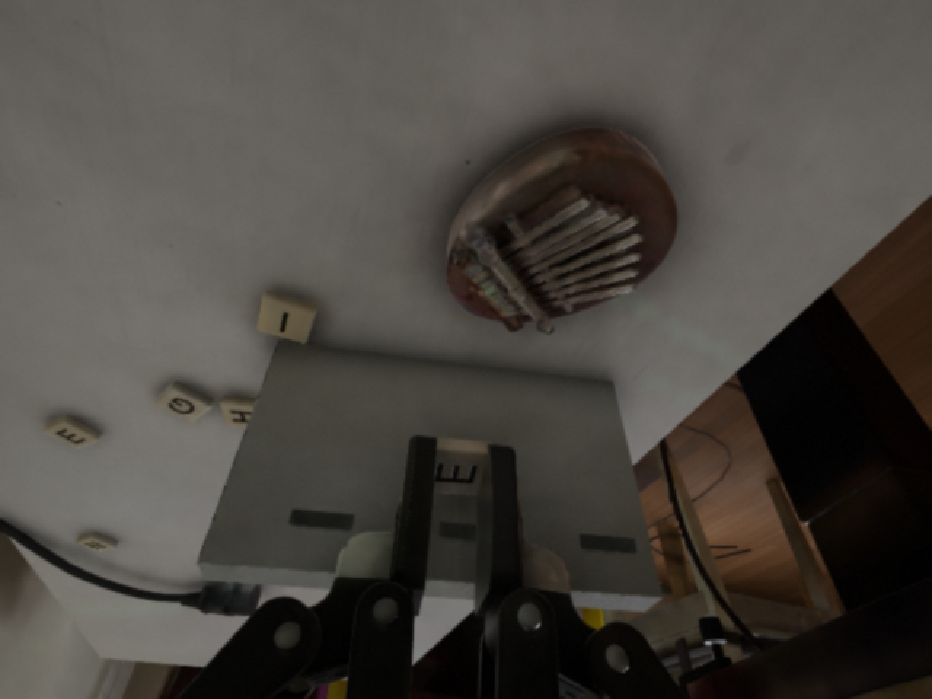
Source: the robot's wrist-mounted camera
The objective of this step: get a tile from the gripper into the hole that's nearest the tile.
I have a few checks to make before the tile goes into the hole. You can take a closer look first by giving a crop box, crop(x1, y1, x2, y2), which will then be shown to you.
crop(330, 410, 540, 620)
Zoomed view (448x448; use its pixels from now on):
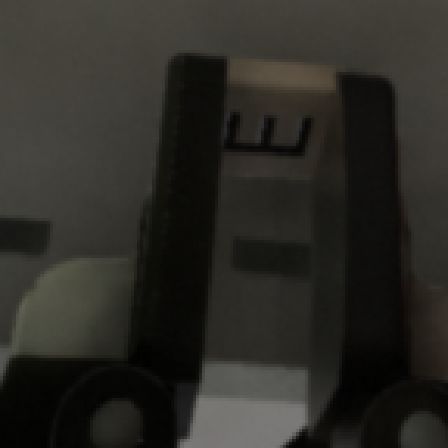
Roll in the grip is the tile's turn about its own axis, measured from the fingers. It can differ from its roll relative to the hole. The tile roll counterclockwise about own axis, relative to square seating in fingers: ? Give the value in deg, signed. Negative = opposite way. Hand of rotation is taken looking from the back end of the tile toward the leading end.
2
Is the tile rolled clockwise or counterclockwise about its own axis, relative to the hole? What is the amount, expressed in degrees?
2° counterclockwise
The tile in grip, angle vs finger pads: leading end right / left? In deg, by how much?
0°
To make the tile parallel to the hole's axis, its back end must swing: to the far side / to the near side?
Near side
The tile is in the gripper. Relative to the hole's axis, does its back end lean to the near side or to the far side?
Far side
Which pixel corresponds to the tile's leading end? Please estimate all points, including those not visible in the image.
(255, 165)
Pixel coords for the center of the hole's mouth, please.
(296, 259)
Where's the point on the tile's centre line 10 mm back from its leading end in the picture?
(265, 120)
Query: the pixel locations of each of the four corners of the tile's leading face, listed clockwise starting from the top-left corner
(186, 146), (323, 155), (325, 184), (185, 175)
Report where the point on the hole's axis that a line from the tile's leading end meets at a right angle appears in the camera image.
(325, 185)
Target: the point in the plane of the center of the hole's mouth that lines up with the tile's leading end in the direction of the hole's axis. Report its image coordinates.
(233, 241)
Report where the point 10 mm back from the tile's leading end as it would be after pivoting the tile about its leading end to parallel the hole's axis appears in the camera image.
(265, 128)
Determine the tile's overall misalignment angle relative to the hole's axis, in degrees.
8
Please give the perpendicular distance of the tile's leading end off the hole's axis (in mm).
10
